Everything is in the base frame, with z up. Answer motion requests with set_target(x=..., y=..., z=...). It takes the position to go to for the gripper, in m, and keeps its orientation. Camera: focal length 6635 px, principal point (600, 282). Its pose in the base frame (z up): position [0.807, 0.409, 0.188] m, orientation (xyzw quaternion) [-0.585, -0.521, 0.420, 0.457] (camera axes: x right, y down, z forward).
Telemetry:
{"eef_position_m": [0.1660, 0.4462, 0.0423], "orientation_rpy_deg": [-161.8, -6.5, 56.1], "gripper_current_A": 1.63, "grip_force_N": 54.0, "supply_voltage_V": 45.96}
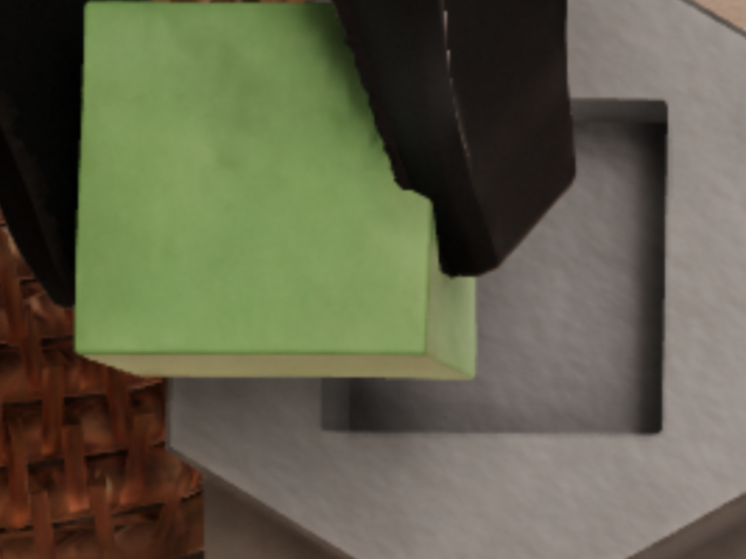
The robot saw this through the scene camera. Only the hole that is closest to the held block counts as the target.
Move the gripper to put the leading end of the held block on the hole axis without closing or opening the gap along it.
set_target(x=0.1693, y=0.4594, z=0.0412)
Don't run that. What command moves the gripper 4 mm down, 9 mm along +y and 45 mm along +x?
set_target(x=0.2110, y=0.4552, z=0.0383)
